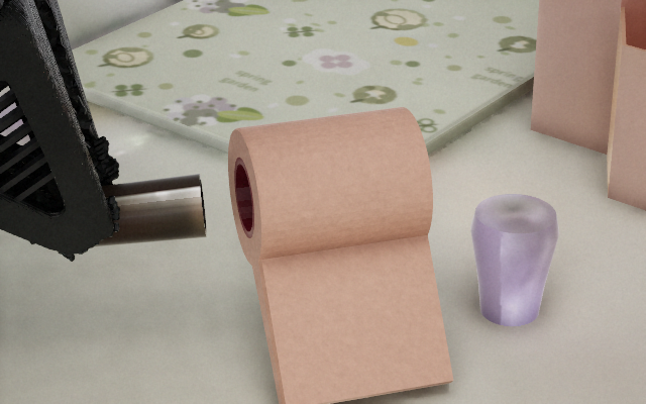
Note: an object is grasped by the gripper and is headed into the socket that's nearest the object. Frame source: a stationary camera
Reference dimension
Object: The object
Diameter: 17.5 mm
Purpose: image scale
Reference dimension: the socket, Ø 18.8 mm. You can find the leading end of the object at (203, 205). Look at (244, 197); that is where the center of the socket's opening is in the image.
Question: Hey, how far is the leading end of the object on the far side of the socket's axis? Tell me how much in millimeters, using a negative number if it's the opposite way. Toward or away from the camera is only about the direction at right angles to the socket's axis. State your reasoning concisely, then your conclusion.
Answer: Leading end at (203, 205), socket at (244, 197)
Gap along the axis ≈ 11.6 mm
Pushed straight in, it lands at (244, 199)
Its miss has a component of 0.1 px closer to the camera
Scale that way ≈ 0.74 px/mm
Offset = 0.1 / 0.74 = 0.1 mm
So: -0.1
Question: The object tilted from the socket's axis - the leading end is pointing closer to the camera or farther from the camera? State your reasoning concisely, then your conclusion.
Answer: If it were straight, the object would be seen about 80° from end-on
It's seen about 92° from end-on
Its back end leans 92 - 80 = 12° farther from the camera, so its leading end points closer to the camera
So: closer
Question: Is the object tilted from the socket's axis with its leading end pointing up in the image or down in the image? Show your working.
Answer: Leading end at (203, 205)
20 mm back along its center line: (130, 213)
If it were straight, that would be at (130, 215)
The difference has a component of 2.3 px up in the image
At about 3.69 px/mm, that's 2.3 / 3.69 = 0.6 mm
Its back end leans asin(0.6 / 20) = 2° that way, so its leading end points down in the image
So: down
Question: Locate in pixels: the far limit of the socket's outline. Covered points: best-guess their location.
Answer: (237, 198)
